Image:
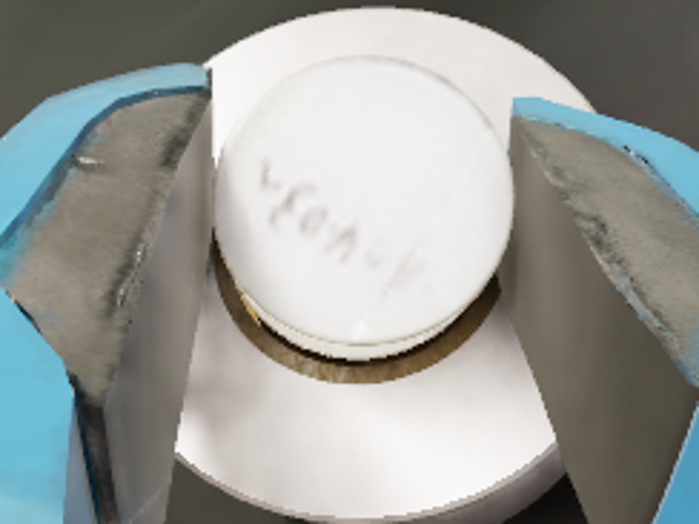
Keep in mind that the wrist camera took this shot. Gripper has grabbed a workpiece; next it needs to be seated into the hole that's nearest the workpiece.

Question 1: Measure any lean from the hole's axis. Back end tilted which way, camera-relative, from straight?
Toward the camera.
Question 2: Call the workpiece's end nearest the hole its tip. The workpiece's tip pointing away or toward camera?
away
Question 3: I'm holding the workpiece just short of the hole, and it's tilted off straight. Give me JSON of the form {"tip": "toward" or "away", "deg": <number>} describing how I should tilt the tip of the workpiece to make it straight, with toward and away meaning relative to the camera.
{"tip": "toward", "deg": 12}
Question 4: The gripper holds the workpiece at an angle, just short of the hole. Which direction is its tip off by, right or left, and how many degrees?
Left, 4 degrees
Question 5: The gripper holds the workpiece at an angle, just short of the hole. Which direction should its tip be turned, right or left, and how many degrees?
Right, 4 degrees
